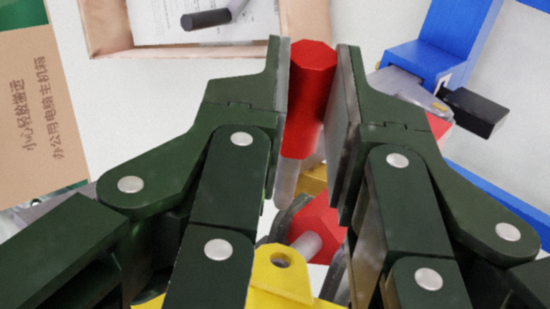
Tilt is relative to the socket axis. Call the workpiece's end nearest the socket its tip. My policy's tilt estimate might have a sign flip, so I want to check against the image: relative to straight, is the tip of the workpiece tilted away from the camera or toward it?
The tip is tilted away from the camera.
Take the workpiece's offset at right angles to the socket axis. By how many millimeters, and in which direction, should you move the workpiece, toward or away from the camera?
14.1 mm toward the camera
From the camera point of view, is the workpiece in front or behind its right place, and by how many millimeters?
Behind, 14.1 mm
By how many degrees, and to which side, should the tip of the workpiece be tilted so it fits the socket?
3° to the left
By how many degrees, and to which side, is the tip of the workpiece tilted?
3° to the right
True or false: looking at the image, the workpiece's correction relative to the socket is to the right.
True
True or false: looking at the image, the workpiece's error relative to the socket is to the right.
False
